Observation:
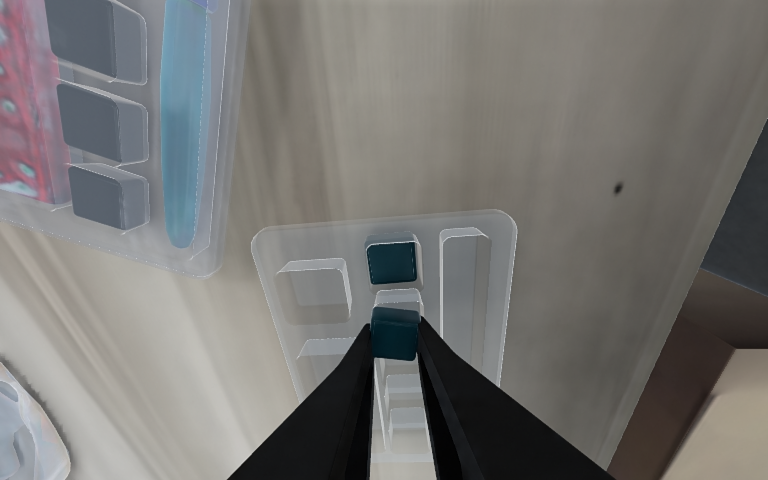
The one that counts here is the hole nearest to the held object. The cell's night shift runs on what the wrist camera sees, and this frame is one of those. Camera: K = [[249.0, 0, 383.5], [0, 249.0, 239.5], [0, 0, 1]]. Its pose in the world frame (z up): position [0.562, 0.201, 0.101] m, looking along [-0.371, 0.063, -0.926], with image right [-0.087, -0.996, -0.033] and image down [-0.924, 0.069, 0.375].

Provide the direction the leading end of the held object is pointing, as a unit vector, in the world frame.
[-0.04, 0.00, -1.00]
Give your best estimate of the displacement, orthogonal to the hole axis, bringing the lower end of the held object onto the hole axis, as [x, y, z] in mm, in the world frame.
[-0.2, -2.5, 0.0]
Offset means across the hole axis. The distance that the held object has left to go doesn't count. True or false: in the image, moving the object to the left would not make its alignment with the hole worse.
False
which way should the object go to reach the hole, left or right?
right
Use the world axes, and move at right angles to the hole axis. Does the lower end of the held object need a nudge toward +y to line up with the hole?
no
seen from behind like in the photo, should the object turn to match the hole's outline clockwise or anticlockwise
anticlockwise
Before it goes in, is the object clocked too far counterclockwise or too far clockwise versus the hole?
clockwise
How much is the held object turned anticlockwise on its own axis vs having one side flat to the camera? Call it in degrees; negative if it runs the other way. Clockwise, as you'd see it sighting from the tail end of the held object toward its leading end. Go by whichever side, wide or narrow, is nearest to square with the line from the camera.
-6.7
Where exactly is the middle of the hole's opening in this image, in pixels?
(399, 324)
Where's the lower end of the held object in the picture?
(393, 325)
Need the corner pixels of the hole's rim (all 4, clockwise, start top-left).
(371, 304), (424, 301), (425, 343), (377, 345)
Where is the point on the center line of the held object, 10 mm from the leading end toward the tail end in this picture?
(394, 342)
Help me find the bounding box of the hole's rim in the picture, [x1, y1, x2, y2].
[371, 301, 425, 345]
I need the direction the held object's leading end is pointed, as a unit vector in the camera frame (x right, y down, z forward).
[0.03, -0.34, 0.94]
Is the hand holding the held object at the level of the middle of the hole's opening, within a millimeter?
yes
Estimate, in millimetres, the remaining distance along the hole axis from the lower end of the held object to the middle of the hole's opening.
0.7 mm
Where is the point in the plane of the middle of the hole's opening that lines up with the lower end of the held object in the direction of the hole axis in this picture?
(393, 324)
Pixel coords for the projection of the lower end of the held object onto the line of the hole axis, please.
(399, 325)
